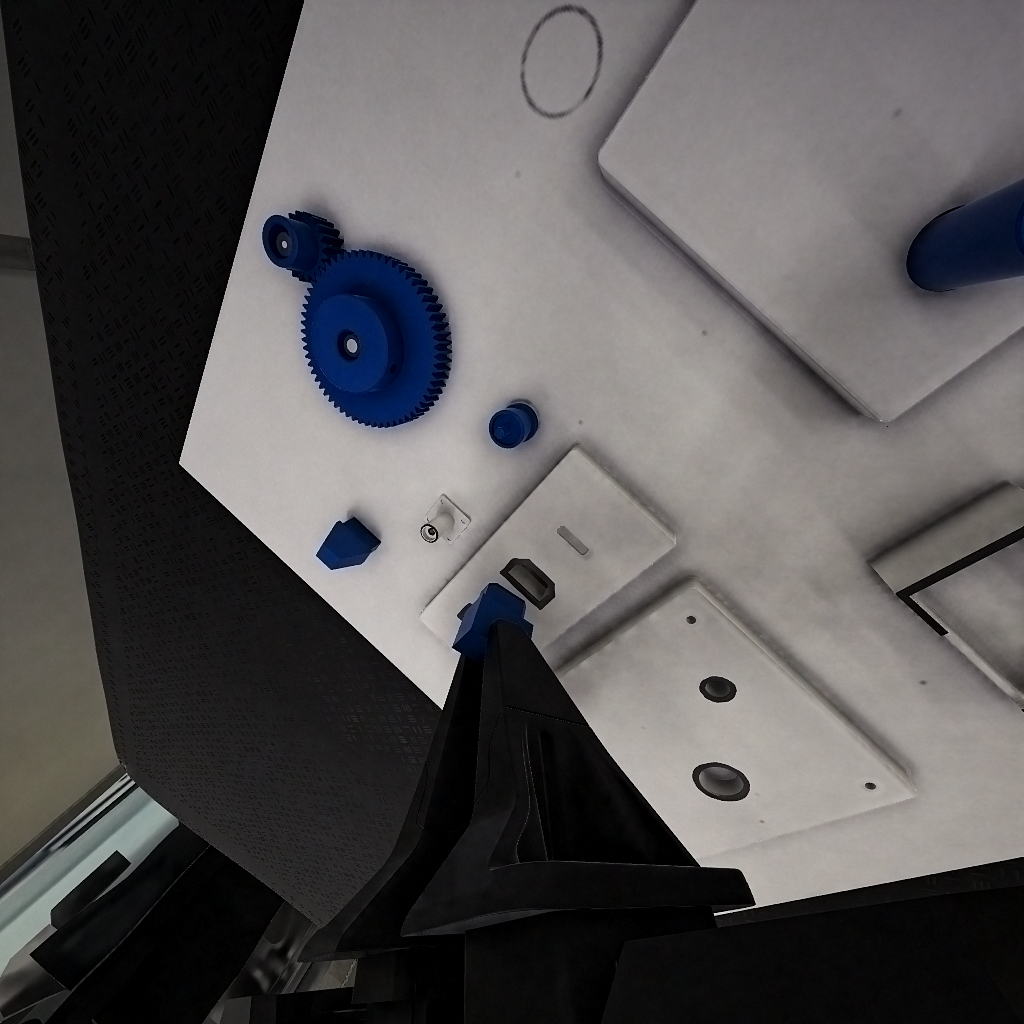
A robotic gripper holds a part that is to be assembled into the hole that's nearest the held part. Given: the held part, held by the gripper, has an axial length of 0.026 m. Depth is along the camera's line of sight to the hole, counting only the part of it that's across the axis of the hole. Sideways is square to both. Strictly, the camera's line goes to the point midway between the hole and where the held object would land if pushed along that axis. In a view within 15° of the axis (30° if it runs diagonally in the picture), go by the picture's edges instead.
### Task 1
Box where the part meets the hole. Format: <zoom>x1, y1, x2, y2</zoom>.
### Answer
<zoom>450, 480, 590, 620</zoom>
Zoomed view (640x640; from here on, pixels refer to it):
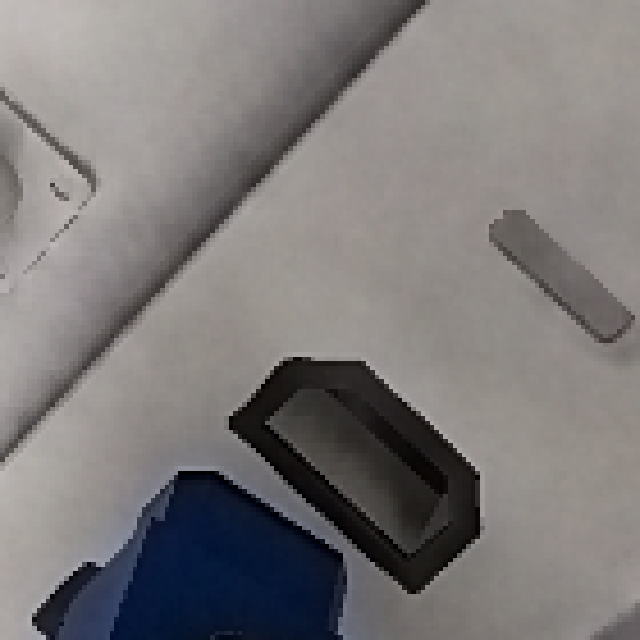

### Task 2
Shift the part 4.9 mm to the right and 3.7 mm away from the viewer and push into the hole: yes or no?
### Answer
No. Tilt the part's back end 13° to the left and 4° toward the viewer, pivoting on its leading end. Then make that move, and guide it straight in.

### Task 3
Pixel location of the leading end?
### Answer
(251, 539)

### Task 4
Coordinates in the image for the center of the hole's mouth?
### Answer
(367, 464)

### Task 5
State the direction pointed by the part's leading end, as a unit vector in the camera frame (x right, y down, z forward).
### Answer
[0.18, -0.51, 0.84]

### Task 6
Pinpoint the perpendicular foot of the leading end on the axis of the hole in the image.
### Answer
(283, 603)

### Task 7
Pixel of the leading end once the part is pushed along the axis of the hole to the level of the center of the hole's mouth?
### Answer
(339, 406)
